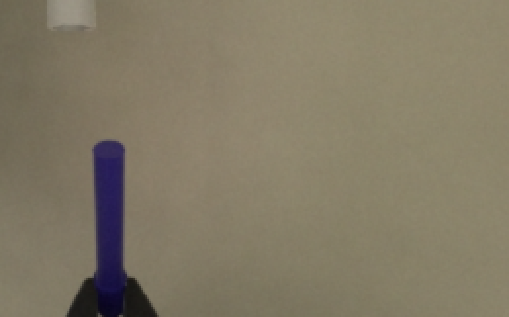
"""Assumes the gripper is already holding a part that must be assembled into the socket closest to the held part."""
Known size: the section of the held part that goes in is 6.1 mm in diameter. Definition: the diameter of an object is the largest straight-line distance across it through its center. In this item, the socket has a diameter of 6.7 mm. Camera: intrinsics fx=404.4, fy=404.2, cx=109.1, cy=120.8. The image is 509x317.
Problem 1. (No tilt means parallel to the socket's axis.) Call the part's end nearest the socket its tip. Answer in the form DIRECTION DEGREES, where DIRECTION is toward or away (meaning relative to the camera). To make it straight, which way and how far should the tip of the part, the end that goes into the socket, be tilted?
away 28
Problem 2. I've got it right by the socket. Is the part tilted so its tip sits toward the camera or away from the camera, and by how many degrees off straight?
Tip toward the camera, 28°
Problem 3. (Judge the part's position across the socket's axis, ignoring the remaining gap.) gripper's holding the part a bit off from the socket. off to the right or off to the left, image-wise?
to the right
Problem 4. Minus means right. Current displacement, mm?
-6.1 mm
